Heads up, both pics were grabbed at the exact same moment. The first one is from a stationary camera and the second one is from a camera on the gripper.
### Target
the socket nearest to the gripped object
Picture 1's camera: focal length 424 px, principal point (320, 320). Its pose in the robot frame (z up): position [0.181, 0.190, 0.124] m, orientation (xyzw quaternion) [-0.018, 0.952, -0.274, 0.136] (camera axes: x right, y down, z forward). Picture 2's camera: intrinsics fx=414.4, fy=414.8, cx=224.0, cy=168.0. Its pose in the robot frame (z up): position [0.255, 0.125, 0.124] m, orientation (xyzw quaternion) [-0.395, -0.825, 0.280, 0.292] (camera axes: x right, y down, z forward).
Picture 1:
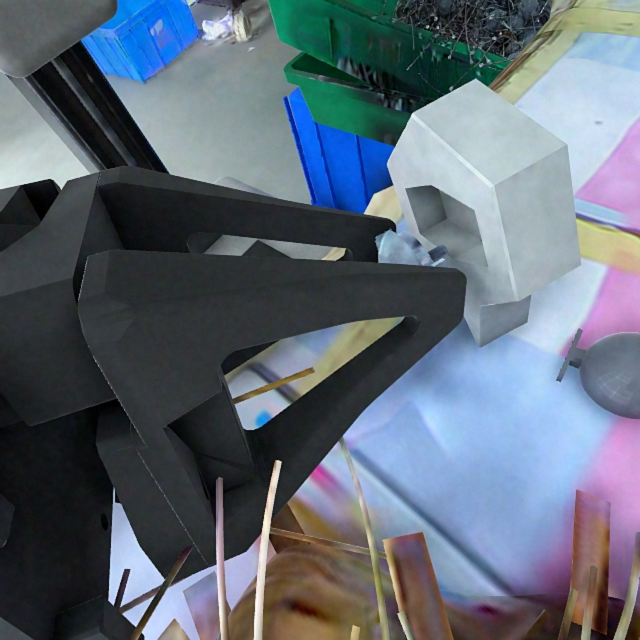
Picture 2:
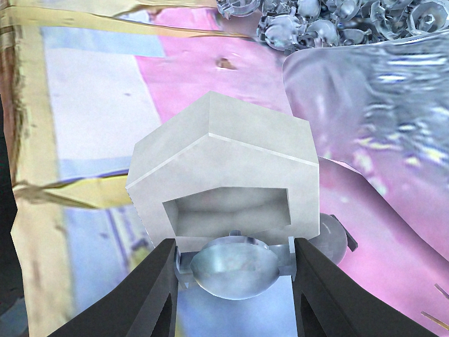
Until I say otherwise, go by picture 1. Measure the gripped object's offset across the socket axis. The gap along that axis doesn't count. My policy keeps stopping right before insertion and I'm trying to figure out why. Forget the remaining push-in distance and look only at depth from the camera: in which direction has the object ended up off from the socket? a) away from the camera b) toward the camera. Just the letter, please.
a
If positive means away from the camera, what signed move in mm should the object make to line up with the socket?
-2.2 mm
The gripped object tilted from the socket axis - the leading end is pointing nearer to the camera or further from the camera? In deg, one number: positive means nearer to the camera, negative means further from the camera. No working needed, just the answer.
2.4
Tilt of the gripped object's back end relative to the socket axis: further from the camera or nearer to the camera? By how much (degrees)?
Further, 2.4 degrees
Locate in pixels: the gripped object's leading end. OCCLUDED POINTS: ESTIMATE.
(444, 249)
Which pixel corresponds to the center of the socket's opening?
(442, 224)
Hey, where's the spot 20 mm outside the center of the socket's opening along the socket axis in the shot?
(378, 260)
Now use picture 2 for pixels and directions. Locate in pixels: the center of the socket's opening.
(228, 213)
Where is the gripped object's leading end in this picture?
(235, 233)
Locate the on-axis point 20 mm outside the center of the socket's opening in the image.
(229, 277)
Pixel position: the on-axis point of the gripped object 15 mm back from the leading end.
(236, 281)
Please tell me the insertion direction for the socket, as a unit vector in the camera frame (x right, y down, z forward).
[0.00, -0.70, 0.72]
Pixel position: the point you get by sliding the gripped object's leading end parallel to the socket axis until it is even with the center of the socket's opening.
(235, 227)
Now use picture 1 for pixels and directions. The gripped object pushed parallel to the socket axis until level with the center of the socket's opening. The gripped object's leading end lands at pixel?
(450, 245)
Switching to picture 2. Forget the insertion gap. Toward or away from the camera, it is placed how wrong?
Too far away from the camera
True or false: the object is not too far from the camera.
False
